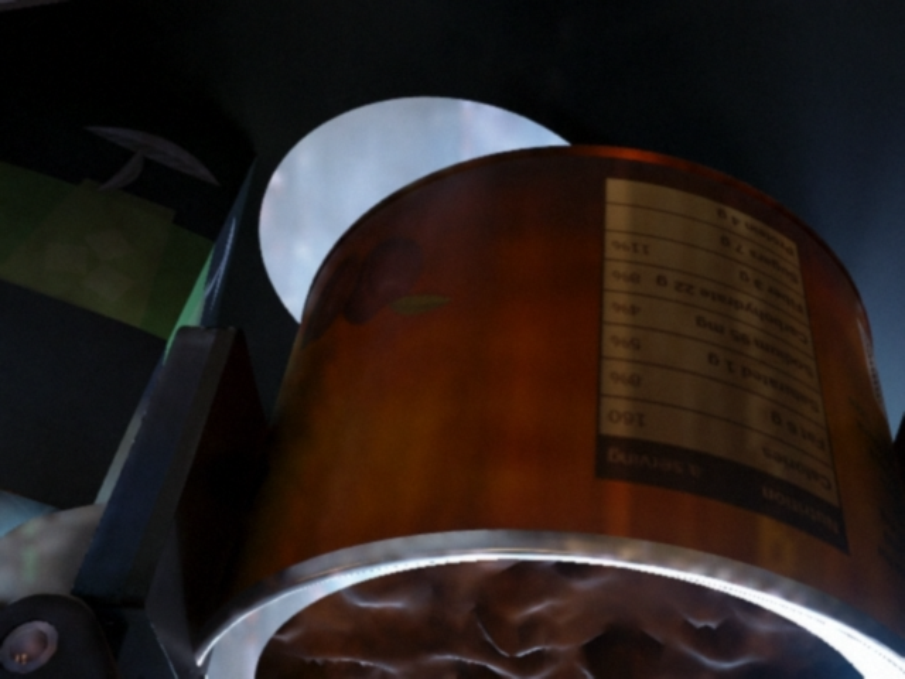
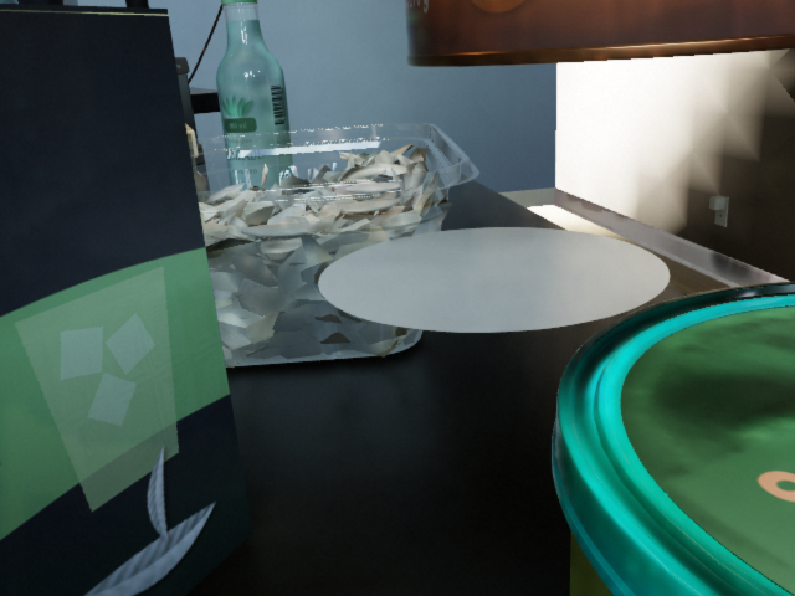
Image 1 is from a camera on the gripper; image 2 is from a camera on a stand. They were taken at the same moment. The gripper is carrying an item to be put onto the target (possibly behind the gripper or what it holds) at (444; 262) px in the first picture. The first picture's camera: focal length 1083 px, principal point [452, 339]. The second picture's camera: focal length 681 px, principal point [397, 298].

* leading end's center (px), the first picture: [576, 377]
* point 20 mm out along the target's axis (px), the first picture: [429, 334]
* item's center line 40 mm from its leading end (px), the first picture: [564, 606]
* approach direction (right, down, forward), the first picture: [0.13, -0.69, 0.72]
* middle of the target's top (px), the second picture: [487, 267]
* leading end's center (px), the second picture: [614, 52]
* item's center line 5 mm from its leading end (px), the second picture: [616, 25]
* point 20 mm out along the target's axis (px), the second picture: [485, 172]
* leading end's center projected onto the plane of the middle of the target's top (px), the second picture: [607, 247]
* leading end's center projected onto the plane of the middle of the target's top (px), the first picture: [586, 214]
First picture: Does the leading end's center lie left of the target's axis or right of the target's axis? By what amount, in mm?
right, 25 mm
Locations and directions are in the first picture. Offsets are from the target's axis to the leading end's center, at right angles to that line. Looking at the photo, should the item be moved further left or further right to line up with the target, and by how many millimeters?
Further left, 25 mm
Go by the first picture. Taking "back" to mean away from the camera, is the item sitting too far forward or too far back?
too far forward
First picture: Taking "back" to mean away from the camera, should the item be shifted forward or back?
back
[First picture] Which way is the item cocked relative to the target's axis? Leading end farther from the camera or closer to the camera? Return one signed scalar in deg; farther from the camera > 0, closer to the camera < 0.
-1
